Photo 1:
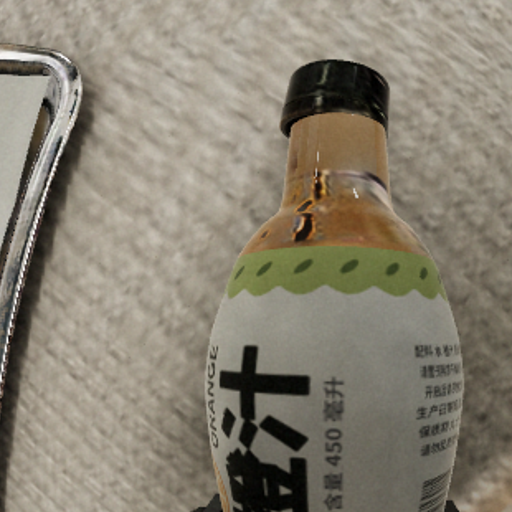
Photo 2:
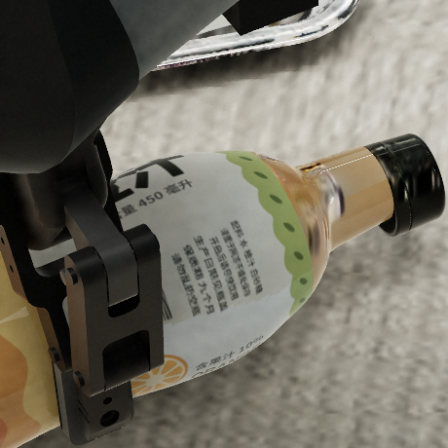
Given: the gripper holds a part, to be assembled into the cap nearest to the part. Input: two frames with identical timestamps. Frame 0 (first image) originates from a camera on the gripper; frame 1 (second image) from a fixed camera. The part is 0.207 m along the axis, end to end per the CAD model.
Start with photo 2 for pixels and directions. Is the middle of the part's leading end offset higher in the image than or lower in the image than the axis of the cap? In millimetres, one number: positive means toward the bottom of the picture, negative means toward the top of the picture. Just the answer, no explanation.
-3.5

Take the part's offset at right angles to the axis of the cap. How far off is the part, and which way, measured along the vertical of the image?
3.5 mm toward the top

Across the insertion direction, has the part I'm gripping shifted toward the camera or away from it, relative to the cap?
It has shifted toward the camera.

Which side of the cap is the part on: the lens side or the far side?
the lens side

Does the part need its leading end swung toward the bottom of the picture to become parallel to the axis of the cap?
yes

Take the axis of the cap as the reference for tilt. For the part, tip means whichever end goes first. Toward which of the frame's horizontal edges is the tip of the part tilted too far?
Toward the top edge

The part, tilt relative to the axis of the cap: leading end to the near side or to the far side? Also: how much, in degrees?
far side, 4 deg

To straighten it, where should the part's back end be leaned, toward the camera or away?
It should be leaned away from the camera.
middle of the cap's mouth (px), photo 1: (333, 133)
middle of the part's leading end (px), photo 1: (338, 131)
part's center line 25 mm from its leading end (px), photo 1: (336, 214)
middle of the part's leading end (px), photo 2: (373, 182)
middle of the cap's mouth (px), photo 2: (376, 192)
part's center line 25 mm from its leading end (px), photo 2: (307, 211)
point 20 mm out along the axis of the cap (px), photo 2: (322, 212)
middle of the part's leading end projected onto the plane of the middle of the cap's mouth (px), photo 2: (378, 180)
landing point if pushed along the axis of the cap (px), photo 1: (338, 125)
